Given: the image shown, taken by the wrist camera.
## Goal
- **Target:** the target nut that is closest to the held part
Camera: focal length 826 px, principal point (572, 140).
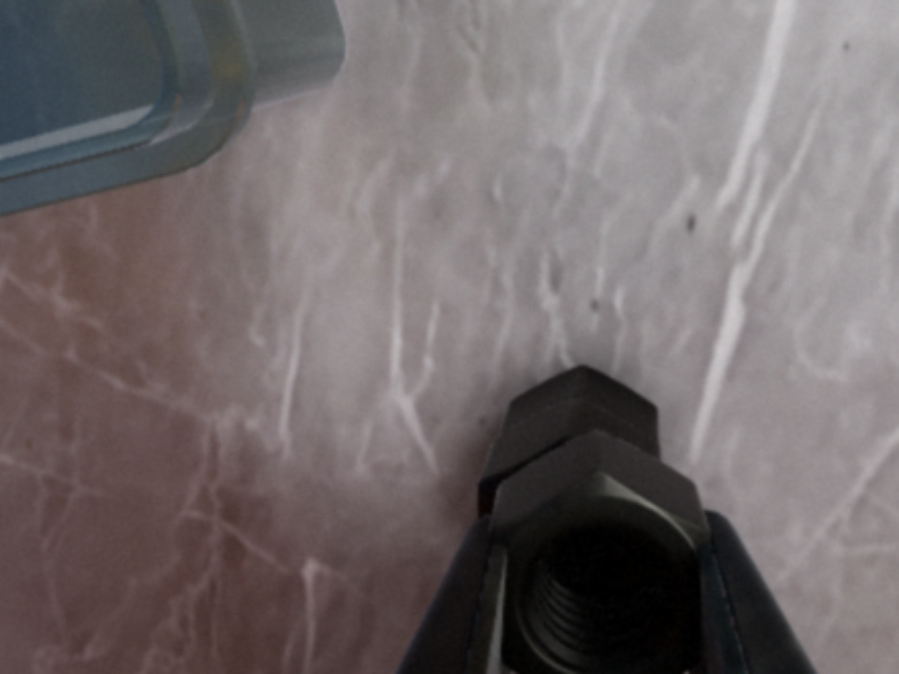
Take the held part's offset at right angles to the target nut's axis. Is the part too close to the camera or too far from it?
Too close
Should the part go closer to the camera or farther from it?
Farther
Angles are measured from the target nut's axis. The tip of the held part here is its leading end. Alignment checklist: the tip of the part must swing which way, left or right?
right
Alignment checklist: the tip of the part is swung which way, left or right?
left
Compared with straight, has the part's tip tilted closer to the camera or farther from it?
Farther from the camera.
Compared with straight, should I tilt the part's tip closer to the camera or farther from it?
Closer to the camera.
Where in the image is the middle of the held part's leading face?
(597, 534)
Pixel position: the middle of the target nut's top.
(569, 539)
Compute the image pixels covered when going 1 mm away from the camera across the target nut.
7.2
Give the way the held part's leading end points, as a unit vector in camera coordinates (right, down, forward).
[0.01, -0.06, 1.00]
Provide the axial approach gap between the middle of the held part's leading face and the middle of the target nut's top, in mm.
4.1
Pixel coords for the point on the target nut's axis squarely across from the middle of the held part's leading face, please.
(566, 561)
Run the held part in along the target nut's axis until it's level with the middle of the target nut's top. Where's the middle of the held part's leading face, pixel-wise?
(599, 513)
